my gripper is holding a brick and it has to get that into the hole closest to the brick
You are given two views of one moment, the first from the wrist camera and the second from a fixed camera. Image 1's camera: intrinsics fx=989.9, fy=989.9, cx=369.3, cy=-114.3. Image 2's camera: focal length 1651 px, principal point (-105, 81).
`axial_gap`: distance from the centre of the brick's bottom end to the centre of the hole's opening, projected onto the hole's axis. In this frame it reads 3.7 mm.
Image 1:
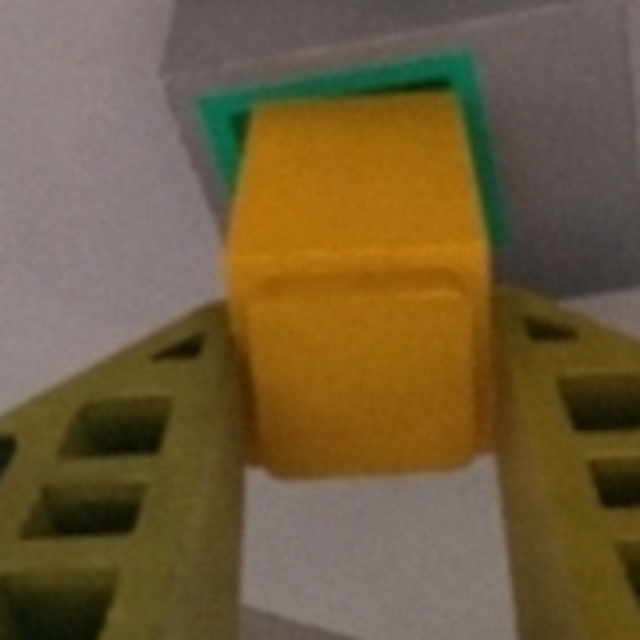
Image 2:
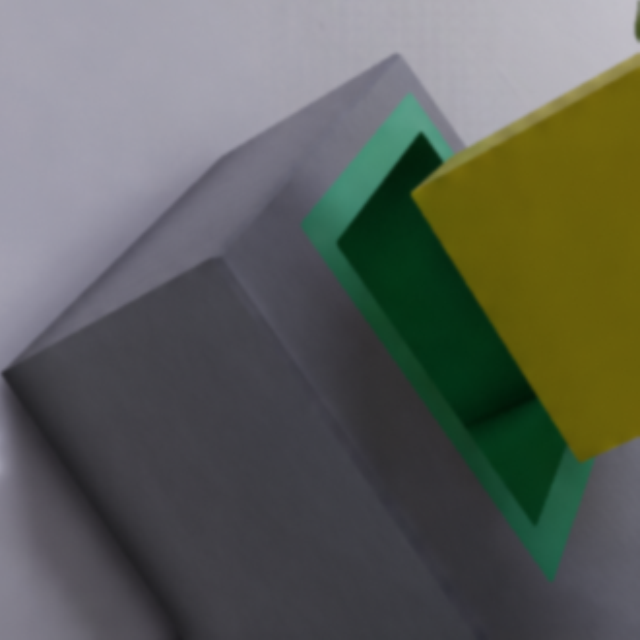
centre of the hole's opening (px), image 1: (360, 176)
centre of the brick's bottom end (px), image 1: (361, 184)
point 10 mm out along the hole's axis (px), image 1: (361, 223)
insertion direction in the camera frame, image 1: [-0.03, -0.48, 0.88]
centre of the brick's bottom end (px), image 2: (508, 297)
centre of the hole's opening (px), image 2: (473, 313)
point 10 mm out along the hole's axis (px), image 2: (552, 276)
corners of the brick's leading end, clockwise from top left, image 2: (409, 193), (449, 157), (595, 388), (579, 464)
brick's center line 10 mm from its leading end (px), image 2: (591, 255)
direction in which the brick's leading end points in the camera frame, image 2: [-0.75, 0.51, 0.41]
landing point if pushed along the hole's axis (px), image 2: (480, 310)
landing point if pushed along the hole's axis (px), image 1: (361, 167)

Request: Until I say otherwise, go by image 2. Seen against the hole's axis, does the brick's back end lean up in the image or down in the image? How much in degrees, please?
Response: up, 2 degrees

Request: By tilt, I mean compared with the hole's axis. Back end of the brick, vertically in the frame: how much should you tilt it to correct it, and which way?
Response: 2°, down

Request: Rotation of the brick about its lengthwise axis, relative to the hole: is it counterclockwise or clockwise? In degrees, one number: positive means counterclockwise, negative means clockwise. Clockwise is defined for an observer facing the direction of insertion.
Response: -8

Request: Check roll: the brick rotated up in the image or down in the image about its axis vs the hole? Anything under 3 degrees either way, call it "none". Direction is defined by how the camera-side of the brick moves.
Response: up

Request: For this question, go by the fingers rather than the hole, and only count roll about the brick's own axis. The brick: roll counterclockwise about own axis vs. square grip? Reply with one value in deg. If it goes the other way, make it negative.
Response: +1

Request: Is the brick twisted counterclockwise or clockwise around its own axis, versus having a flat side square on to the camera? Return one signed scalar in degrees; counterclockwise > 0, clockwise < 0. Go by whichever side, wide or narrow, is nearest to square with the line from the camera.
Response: +7

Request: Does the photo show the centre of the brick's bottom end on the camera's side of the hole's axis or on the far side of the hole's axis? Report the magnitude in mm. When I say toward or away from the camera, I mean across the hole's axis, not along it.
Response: far side, 2 mm

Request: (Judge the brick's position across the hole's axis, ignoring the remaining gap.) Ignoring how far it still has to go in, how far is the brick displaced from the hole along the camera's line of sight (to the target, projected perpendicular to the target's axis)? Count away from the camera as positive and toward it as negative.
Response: +2 mm

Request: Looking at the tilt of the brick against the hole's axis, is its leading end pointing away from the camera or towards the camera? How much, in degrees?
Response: towards, 12 degrees

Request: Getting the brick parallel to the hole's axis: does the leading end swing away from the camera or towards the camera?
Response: away

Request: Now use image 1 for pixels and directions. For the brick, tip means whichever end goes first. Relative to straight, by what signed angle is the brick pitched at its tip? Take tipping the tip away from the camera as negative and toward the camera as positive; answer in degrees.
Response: -12°
